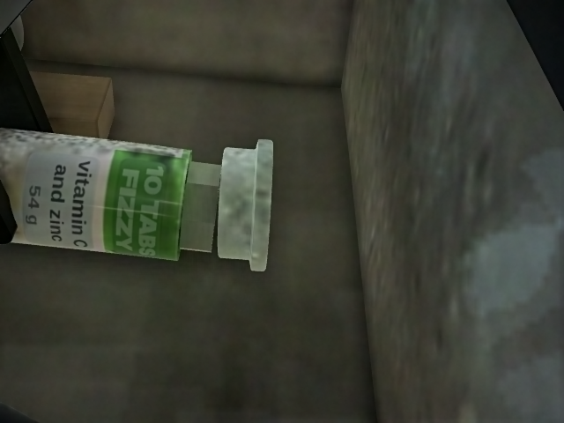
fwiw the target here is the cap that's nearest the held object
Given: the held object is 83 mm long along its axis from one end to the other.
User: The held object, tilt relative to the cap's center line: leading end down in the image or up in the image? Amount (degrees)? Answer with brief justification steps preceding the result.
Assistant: Leading end at (216, 209)
50 mm back along its center line: (20, 186)
If it were straight, that would be at (23, 199)
The difference has a component of 12.9 px up in the image
At about 3.89 px/mm, that's 12.9 / 3.89 = 3.3 mm
Its tail end leans asin(3.3 / 50) = 4° that way, so its leading end points down in the image
Answer: Down, 4°

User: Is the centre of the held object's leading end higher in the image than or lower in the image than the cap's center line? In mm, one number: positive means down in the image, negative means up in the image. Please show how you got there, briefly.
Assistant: Leading end at (216, 209), cap at (222, 202)
Gap along the axis ≈ 1.5 mm
Pushed straight in, it lands at (222, 210)
Its miss has a component of 7.3 px down in the image
Scale that way ≈ 3.83 px/mm
Offset = 7.3 / 3.83 = 1.9 mm
Answer: 1.9
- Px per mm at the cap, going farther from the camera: 0.2
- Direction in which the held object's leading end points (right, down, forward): [0.99, 0.12, 0.10]
